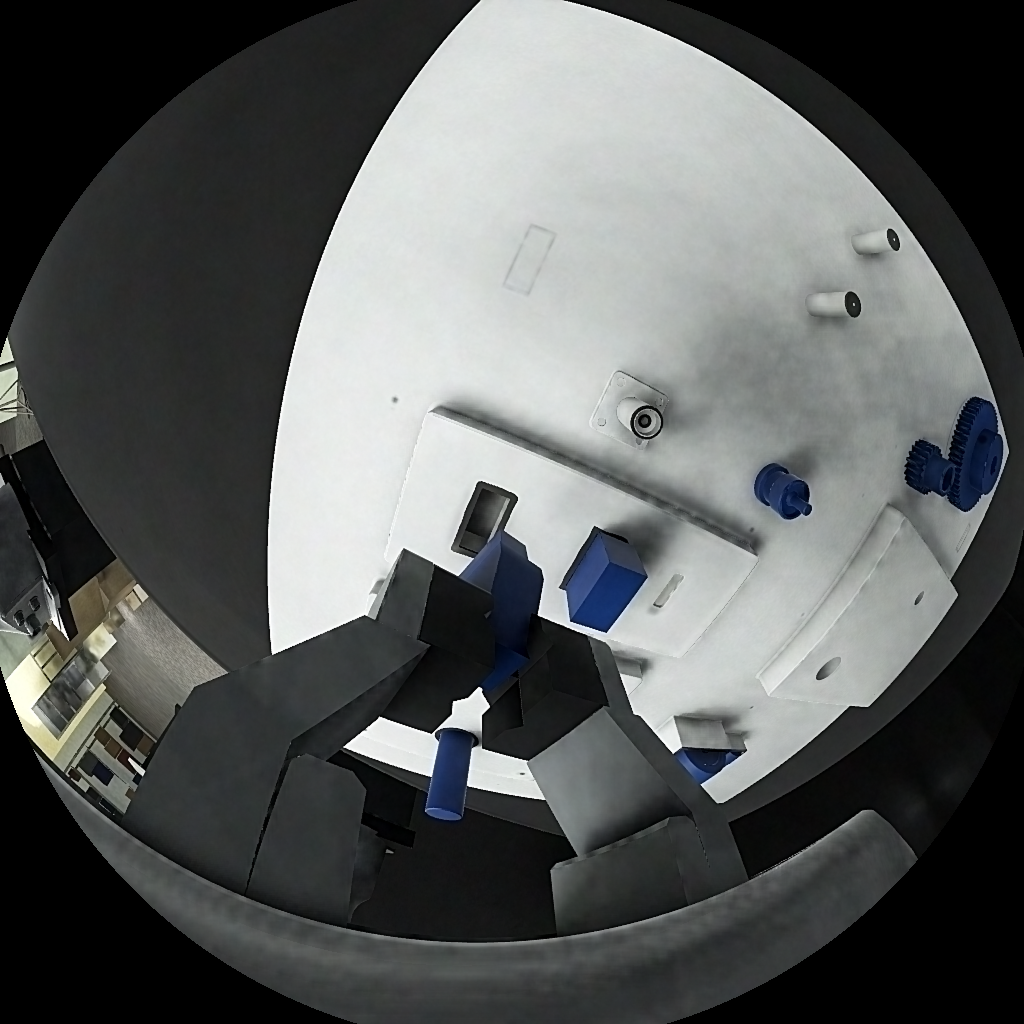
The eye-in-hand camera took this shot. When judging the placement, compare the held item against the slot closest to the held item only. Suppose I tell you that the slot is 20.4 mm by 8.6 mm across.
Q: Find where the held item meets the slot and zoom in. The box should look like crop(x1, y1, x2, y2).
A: crop(370, 400, 640, 670)
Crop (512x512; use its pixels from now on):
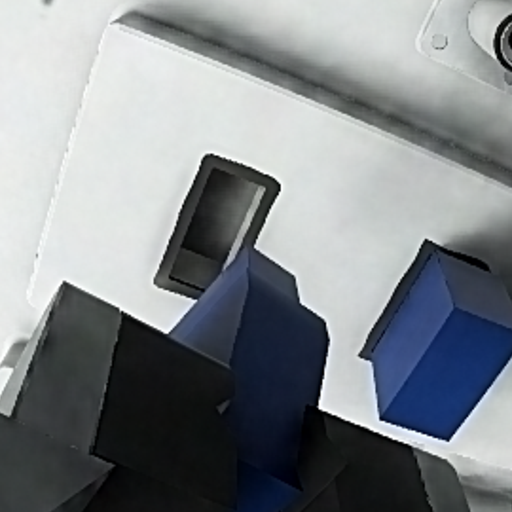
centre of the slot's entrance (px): (215, 234)
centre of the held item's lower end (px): (218, 319)
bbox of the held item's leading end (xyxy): [146, 243, 296, 386]
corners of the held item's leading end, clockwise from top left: (247, 243), (296, 276), (192, 386), (146, 358)
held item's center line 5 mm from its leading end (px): (218, 345)
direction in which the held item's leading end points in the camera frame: [-0.06, -0.41, 0.91]
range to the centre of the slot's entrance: 10.5 cm
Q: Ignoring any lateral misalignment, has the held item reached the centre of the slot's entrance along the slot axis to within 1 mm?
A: no
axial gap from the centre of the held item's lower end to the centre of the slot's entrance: 28.9 mm
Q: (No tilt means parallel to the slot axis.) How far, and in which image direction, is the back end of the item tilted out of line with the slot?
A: 5.7° to the right
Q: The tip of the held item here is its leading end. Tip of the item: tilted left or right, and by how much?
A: Left by 5.7°
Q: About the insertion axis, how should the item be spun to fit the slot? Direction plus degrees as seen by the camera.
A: CCW 16.9°
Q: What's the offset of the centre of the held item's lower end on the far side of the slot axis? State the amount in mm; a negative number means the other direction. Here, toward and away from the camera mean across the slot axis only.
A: -5.1
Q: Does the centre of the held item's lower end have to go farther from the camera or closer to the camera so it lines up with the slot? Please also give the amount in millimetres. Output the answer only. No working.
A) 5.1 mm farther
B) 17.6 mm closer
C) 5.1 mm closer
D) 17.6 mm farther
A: A
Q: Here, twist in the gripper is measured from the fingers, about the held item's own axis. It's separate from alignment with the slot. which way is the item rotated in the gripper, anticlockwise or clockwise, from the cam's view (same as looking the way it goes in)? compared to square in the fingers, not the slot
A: clockwise
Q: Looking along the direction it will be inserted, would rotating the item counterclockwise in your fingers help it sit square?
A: Yes
